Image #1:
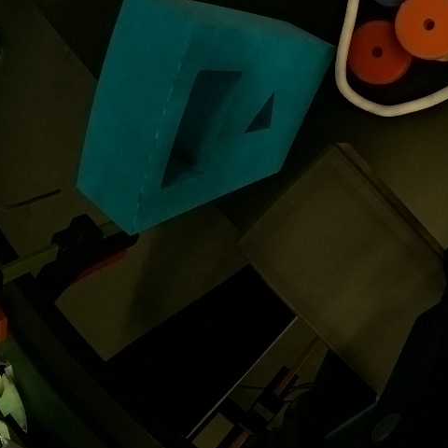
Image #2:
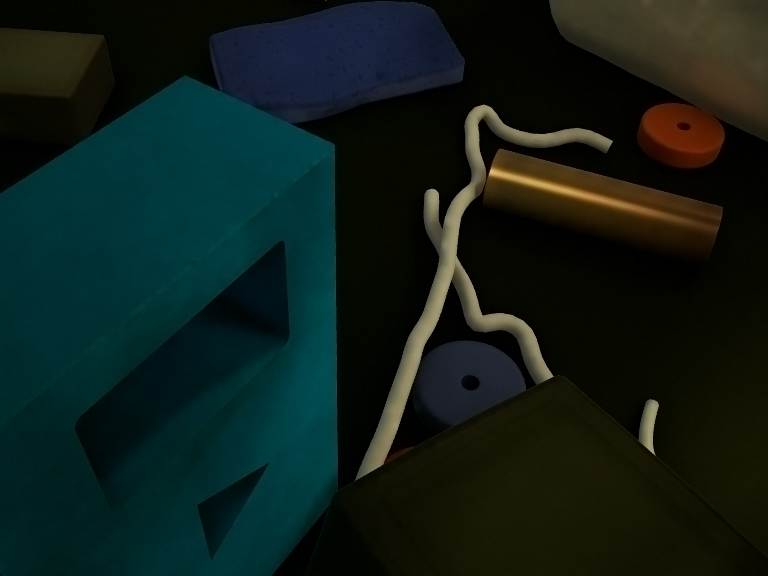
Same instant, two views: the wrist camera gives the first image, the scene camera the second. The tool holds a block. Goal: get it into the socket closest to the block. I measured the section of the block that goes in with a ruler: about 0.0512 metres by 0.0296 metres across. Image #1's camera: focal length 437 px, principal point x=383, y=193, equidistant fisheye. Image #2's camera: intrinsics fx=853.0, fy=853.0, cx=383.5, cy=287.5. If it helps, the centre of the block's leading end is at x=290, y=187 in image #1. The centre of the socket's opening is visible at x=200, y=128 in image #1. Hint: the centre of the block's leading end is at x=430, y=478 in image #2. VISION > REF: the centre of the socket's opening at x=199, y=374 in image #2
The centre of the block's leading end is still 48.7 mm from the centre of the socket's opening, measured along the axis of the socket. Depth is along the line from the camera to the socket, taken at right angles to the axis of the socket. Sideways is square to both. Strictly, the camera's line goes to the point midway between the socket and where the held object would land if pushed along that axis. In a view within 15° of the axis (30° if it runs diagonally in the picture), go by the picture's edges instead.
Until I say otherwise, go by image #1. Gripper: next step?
Tilt the block's rear end 16° toward the top of the picture and 9° toward the viewer, pivoting on its leading end. Roll it 13° anticlockwise, as seen from its rear end. Shift the block 7.3 mm away from the viewer. Then guide it straight in.

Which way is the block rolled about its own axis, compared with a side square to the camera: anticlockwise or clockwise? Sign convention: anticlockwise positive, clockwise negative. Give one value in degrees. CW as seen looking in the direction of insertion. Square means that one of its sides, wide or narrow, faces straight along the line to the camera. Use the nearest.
16

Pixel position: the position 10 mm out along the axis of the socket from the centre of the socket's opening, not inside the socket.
x=218, y=140

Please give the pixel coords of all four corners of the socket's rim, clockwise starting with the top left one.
x=198, y=70, x=244, y=70, x=204, y=174, x=159, y=190

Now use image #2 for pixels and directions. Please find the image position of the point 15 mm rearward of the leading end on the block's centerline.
x=493, y=548

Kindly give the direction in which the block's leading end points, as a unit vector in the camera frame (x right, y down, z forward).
[-0.61, -0.60, 0.51]

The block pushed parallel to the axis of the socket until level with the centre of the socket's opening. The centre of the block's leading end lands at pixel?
x=206, y=341

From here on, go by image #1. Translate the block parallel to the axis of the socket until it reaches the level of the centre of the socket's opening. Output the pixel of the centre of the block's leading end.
x=193, y=124

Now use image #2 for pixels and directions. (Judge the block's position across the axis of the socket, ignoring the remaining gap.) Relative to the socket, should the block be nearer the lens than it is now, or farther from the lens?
Farther
